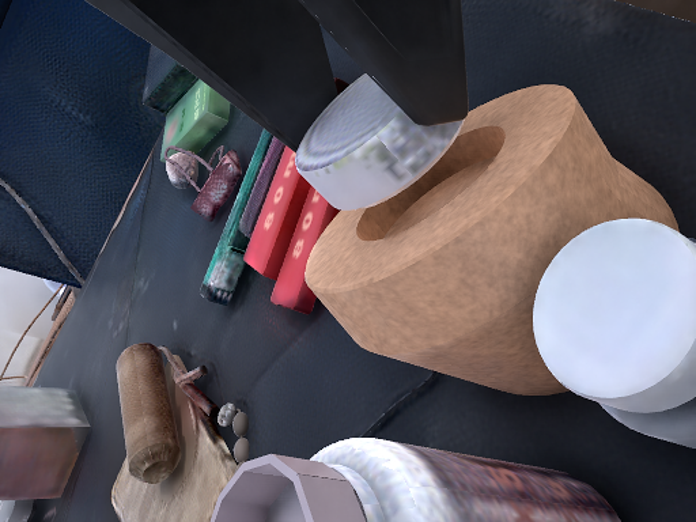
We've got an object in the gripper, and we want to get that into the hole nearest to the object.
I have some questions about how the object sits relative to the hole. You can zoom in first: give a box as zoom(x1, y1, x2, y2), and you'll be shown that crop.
zoom(290, 0, 570, 280)
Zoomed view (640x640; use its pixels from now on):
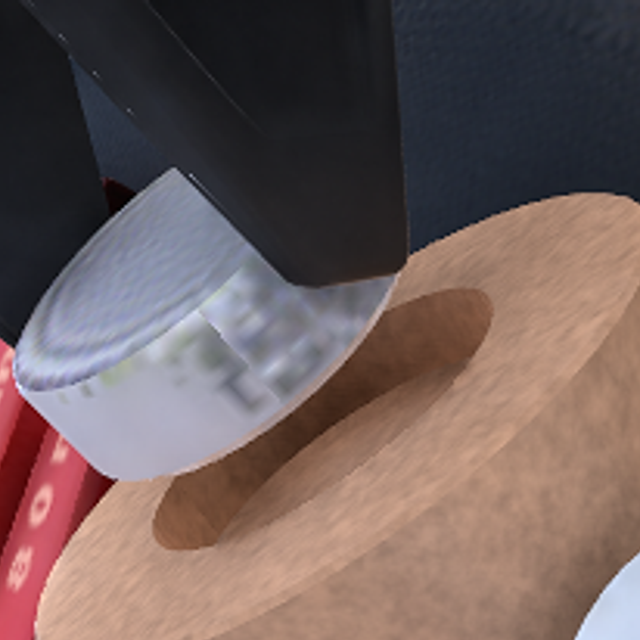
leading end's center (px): (249, 347)
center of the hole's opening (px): (314, 416)
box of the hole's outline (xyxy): [152, 287, 493, 551]
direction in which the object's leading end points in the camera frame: [0.62, 0.64, 0.44]
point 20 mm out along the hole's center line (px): (189, 246)
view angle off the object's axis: 67.9°
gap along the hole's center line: 8.7 mm
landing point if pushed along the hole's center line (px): (301, 418)

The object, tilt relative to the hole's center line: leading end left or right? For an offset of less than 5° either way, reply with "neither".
neither

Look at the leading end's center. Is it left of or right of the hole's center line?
left

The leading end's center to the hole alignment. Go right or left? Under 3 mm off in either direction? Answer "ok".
ok

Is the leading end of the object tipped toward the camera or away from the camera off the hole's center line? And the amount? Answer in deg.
away, 8.9°

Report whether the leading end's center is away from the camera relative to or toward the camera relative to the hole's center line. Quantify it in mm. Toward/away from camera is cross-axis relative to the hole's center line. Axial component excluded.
away, 1.7 mm

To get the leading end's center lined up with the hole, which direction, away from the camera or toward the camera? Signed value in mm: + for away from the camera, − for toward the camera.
-1.7
